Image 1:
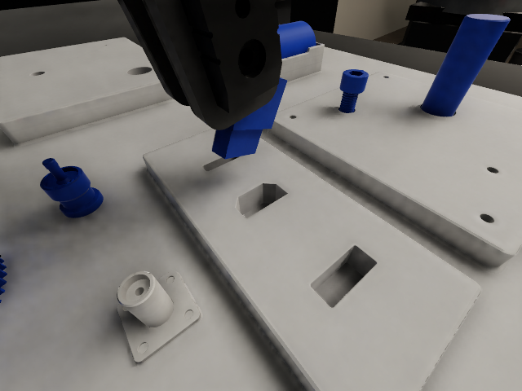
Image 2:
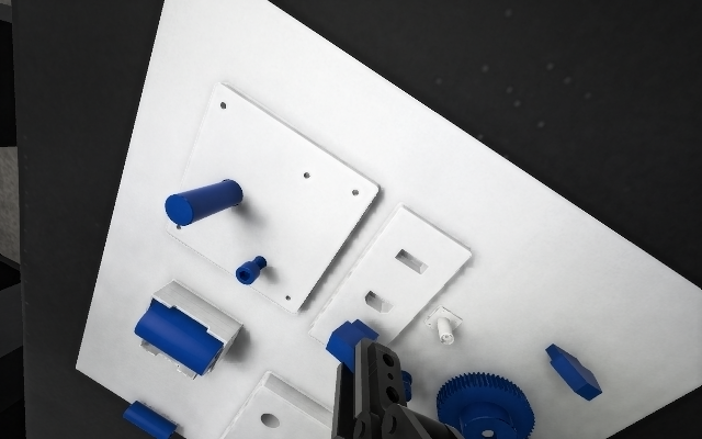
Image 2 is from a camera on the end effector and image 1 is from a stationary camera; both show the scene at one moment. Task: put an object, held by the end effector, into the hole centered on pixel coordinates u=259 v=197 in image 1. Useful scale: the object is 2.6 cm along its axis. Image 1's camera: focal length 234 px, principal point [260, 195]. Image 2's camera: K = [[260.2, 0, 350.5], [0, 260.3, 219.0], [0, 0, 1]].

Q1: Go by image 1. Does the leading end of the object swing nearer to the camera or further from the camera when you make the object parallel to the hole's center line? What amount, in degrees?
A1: further, 14 degrees
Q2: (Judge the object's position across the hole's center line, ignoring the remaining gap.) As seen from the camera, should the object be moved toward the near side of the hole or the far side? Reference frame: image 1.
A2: near
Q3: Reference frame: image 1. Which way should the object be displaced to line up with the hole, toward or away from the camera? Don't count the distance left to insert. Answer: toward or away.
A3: toward
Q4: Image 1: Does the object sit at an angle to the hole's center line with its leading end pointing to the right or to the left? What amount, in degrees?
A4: left, 20 degrees
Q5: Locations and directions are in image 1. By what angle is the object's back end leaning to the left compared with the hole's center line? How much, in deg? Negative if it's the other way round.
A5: -20
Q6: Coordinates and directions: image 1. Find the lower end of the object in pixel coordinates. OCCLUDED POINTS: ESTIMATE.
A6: [232, 151]
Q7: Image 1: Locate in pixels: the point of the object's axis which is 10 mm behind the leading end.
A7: [240, 123]
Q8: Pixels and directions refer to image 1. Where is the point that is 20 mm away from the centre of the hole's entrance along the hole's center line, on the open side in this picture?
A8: [257, 150]
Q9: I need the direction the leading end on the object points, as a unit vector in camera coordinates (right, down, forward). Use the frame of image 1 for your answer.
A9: [-0.30, 0.83, 0.48]
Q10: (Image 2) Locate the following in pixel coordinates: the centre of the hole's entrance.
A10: [377, 303]
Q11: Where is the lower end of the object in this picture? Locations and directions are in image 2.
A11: [365, 331]
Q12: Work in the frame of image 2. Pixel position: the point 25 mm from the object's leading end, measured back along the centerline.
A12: [344, 351]
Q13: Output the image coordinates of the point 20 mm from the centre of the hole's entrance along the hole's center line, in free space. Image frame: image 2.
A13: [374, 324]
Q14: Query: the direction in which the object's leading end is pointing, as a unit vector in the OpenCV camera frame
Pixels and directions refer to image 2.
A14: [0.51, -0.06, 0.86]
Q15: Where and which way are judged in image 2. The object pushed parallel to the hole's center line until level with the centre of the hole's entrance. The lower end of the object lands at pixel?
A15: [368, 317]
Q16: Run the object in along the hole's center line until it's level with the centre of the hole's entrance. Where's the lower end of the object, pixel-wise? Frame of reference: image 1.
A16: [236, 180]
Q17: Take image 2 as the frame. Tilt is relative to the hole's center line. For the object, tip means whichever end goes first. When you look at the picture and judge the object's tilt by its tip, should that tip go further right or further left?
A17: The tip should go further left.
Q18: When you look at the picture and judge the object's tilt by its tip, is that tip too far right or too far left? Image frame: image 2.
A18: The tip is too far right.
